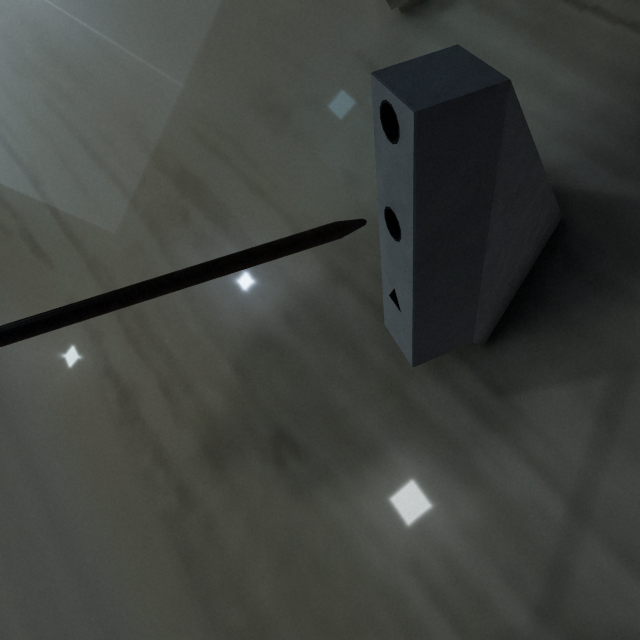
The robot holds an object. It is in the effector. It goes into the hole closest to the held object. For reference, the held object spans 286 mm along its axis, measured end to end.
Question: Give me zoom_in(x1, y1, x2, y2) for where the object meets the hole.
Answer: zoom_in(270, 120, 460, 310)
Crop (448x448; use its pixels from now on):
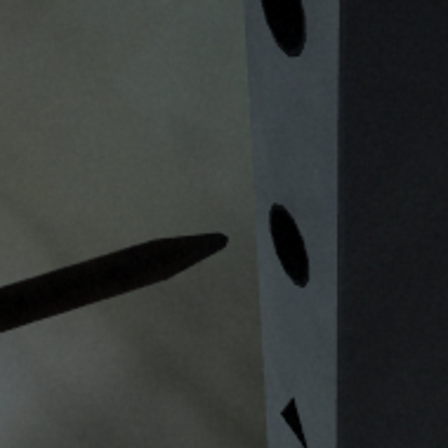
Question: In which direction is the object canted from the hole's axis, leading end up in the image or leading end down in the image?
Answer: Down
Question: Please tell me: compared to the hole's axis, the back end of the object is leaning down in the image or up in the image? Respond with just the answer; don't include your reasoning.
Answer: Up
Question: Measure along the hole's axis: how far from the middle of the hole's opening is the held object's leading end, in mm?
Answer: 6.5 mm
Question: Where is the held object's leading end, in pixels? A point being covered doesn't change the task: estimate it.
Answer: [229, 237]
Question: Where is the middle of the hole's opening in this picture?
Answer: [288, 245]
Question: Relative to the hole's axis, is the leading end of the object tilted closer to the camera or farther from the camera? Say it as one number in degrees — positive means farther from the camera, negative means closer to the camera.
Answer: 3
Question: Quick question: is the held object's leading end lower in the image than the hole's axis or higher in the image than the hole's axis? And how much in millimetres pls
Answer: 3.3 mm higher
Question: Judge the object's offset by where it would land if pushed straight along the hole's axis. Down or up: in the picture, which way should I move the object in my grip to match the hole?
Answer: down
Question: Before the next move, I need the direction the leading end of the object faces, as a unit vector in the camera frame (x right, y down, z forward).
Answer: [0.92, -0.32, 0.22]
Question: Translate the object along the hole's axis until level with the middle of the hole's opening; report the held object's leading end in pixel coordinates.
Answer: [278, 219]
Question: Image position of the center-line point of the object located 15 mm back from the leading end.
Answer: [113, 274]
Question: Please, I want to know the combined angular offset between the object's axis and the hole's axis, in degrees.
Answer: 4
